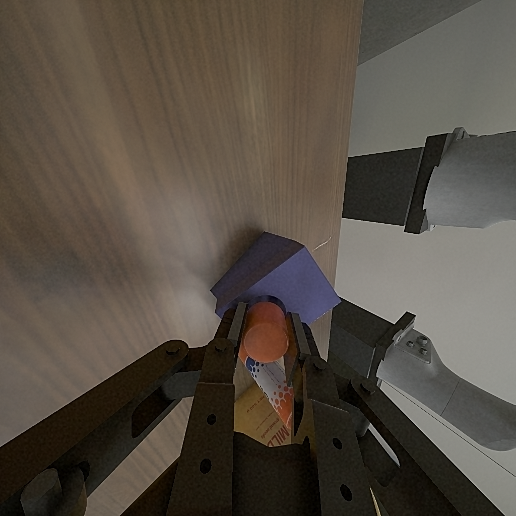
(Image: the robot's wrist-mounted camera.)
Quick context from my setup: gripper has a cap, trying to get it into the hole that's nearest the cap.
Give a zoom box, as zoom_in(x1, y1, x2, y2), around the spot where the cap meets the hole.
zoom_in(220, 260, 320, 360)
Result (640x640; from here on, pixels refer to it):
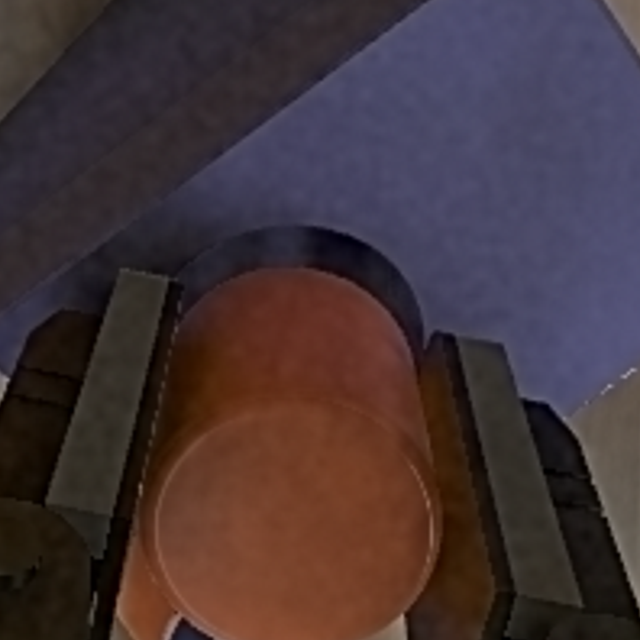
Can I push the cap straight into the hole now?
Not yet. Swing the cap's tail end 9 degrees right and 6 degrees away from the camera, pivoting on its leading end. Then slide it straight in.
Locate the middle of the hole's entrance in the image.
[283, 358]
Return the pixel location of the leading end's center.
[288, 383]
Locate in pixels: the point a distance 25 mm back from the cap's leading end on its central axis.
[289, 536]
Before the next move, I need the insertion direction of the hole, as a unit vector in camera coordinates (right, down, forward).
[-0.14, -0.26, 0.96]
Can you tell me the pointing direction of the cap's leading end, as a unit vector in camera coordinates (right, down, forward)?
[0.04, -0.20, 0.98]
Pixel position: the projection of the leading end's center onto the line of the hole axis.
[289, 380]
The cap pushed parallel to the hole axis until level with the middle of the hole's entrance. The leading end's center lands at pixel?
[281, 361]
